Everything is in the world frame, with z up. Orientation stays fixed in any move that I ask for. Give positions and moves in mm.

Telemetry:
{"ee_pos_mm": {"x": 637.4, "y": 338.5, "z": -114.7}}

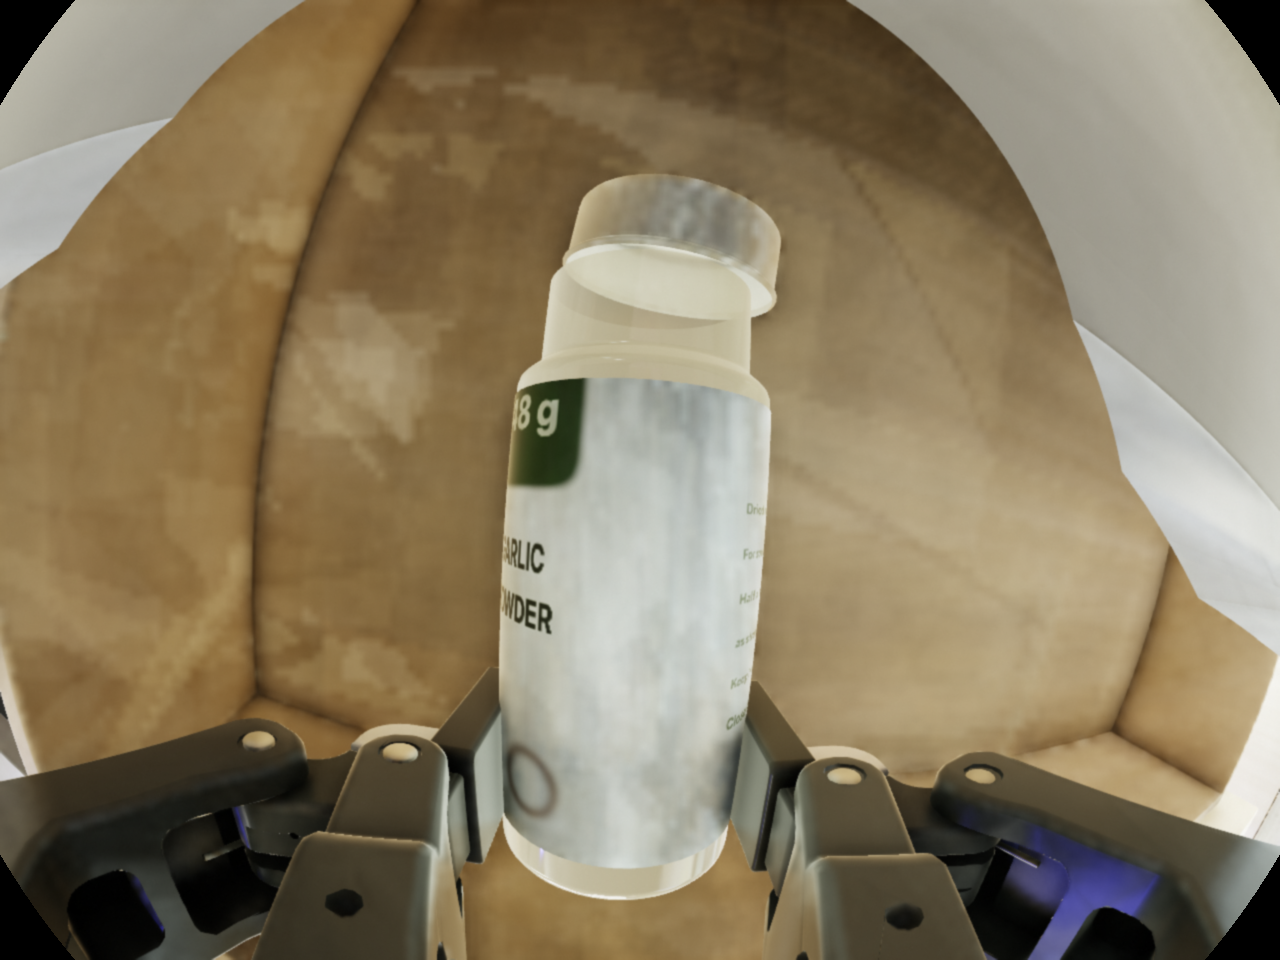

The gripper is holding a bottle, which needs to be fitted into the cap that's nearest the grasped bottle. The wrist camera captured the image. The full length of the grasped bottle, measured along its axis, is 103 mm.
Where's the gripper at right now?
{"x": 637.4, "y": 338.5, "z": -114.7}
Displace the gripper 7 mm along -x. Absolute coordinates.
{"x": 630.4, "y": 338.5, "z": -114.7}
